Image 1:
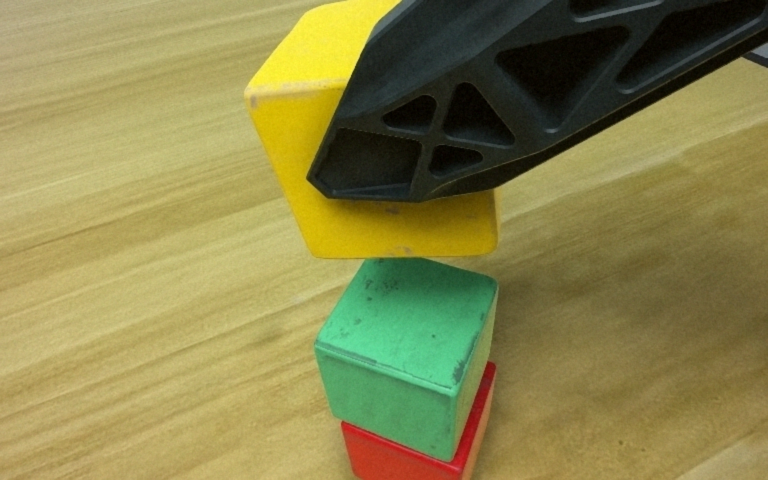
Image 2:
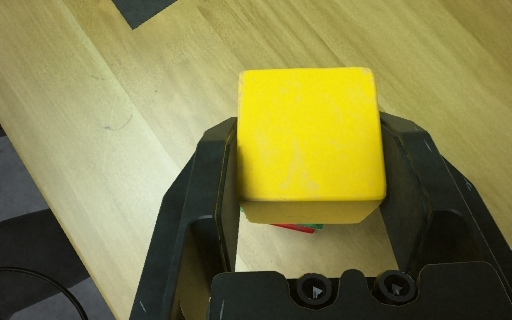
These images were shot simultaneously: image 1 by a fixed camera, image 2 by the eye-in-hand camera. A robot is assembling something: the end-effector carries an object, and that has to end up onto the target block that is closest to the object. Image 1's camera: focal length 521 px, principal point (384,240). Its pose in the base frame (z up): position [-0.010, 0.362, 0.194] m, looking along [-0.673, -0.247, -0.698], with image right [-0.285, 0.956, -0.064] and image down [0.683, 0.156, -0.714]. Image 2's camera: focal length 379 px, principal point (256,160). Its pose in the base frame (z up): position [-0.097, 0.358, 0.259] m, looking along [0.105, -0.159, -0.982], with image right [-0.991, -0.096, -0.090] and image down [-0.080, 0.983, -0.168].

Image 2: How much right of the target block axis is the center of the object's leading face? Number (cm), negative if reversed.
0.5
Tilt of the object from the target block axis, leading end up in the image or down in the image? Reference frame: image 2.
Down
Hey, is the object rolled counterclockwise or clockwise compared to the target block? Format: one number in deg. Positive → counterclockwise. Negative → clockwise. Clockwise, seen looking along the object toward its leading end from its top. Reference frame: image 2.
13.3
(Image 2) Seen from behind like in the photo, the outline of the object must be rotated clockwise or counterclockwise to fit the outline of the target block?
clockwise
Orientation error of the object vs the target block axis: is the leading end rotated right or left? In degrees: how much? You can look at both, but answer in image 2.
Left, 1.2°
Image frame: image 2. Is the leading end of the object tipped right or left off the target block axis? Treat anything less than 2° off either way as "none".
none
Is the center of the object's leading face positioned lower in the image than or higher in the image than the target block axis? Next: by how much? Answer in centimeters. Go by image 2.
Lower, 0.1 cm
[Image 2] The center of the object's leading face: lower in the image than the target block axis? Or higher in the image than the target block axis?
Lower
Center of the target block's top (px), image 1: (409,308)
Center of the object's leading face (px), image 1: (414,200)
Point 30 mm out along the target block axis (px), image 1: (405,228)
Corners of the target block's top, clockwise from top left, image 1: (373,242), (501,276), (456,396), (308,344)
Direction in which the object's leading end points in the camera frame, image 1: [0.21, 0.73, 0.65]
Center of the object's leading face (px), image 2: (301,171)
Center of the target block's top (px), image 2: (289,178)
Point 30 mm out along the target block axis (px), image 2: (288,169)
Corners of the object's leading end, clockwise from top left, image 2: (249,123), (351,121), (360,224), (248,224)
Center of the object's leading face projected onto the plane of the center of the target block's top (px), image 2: (299,181)
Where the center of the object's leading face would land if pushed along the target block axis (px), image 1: (417,295)
